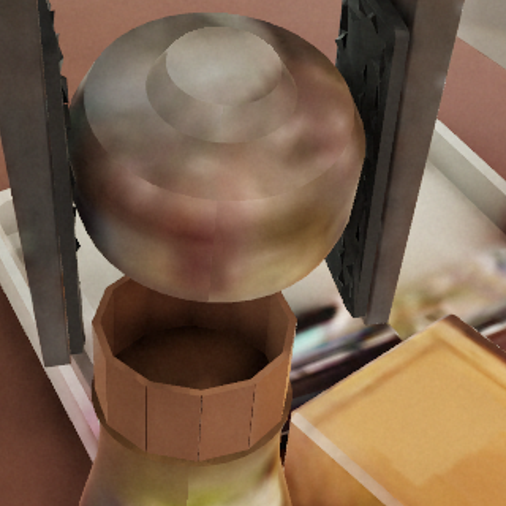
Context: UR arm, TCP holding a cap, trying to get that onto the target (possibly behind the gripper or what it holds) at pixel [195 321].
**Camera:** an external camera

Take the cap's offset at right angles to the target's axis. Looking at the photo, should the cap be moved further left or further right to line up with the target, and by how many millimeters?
Further left, 1.7 mm

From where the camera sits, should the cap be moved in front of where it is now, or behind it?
behind

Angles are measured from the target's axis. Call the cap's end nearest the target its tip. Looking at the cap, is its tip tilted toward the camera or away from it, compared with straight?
away

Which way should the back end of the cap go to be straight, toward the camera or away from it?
Away from the camera, by 11°.

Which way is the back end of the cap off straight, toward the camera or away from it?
Toward the camera, by 11°.
